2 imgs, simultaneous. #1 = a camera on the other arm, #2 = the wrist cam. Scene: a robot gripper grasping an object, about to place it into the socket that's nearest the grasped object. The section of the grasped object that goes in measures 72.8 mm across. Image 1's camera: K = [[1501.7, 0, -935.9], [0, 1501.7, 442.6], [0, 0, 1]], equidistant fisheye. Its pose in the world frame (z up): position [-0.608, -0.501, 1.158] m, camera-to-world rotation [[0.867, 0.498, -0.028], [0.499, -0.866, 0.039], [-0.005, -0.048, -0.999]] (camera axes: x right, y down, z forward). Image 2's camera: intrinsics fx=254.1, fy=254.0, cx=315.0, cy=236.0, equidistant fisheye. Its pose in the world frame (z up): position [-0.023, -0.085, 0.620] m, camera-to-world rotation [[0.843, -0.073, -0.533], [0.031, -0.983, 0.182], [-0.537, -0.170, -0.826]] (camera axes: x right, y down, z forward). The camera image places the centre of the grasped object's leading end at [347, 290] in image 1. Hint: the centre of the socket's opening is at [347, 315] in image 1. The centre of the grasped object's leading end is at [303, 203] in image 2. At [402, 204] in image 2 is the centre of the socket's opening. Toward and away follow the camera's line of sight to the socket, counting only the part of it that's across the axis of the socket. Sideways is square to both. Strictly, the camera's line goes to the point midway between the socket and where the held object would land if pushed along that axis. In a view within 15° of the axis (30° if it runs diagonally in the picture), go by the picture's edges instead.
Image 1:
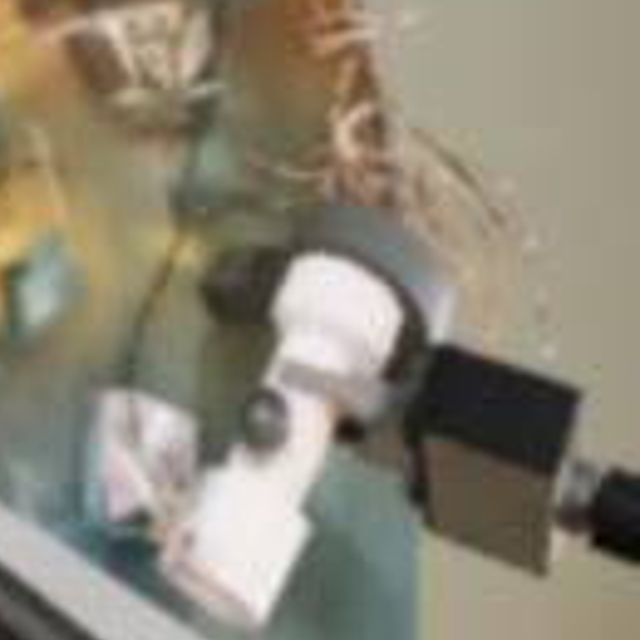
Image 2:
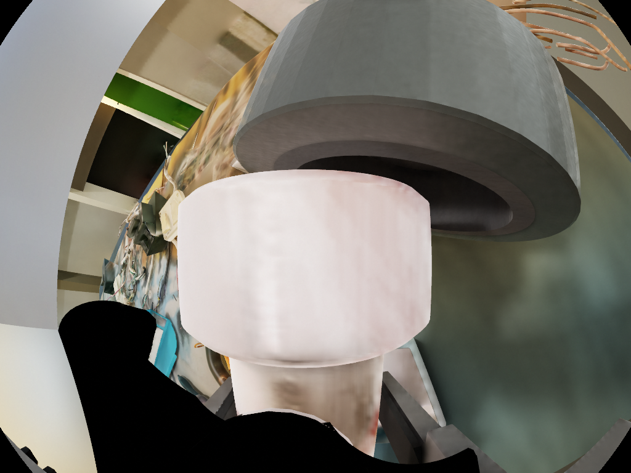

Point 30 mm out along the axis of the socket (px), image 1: [328, 352]
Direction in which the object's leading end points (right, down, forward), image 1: [0.52, -0.85, -0.10]
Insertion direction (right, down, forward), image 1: [0.69, -0.72, 0.03]
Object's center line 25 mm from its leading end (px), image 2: [304, 286]
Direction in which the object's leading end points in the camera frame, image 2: [-0.01, -1.00, 0.05]
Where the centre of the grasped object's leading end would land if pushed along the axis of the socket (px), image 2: [310, 177]
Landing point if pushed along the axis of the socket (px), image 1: [352, 279]
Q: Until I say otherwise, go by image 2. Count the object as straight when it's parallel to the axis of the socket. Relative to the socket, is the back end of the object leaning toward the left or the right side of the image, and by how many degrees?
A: Toward the right side, 14.2 degrees
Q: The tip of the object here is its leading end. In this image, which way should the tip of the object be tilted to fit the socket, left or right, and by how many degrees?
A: Right, 14.2 degrees
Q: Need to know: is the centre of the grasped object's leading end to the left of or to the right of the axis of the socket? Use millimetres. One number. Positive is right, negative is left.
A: -31
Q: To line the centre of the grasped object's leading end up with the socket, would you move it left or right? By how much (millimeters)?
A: Right, 31 mm
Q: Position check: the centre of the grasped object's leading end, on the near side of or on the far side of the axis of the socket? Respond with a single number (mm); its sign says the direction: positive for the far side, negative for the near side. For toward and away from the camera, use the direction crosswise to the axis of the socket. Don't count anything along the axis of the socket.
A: -8
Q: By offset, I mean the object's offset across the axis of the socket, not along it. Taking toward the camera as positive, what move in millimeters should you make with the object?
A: -8 mm
